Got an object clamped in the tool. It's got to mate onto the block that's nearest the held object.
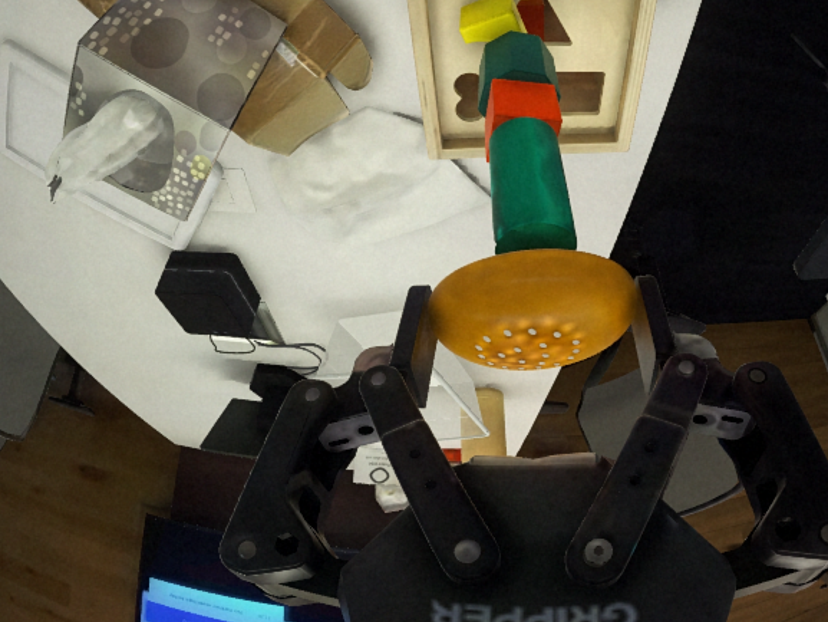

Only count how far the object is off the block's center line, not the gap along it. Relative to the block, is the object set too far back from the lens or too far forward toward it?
Too far back from the lens, 3 mm.
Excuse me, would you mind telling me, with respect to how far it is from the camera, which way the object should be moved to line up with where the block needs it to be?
Nearer the camera
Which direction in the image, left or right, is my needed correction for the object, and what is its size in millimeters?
Right, 4 mm
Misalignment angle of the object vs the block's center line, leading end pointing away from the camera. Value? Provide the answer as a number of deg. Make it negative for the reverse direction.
-5.0
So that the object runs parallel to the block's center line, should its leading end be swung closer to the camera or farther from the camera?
farther
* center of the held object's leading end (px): (532, 303)
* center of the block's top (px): (536, 250)
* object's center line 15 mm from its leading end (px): (536, 343)
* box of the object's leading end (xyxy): [428, 246, 633, 342]
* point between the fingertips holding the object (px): (532, 288)
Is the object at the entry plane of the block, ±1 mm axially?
no
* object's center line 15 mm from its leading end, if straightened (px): (536, 341)
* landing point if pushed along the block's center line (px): (527, 256)
